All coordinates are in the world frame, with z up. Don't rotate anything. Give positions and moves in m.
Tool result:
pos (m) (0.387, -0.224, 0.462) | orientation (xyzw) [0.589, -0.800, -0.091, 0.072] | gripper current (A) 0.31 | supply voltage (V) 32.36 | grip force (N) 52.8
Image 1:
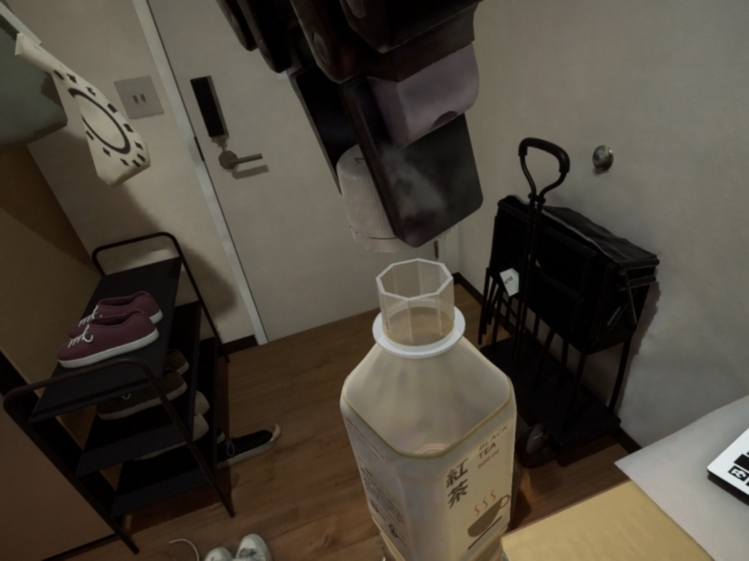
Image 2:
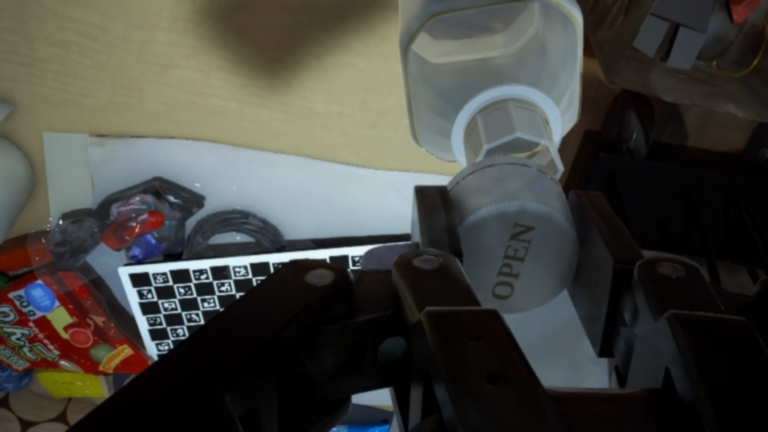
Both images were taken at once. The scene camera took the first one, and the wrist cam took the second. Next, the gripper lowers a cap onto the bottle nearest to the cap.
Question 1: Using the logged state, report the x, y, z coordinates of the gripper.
(0.387, -0.224, 0.462)

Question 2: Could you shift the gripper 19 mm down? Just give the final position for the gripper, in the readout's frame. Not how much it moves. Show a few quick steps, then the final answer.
Now at (0.387, -0.224, 0.462)
Move by (0.000, 0.000, -0.019)
x: 0.387 + 0.000 = 0.387
y: -0.224 + 0.000 = -0.224
z: 0.462 - 0.019 = 0.443
Final answer: (0.387, -0.224, 0.443)
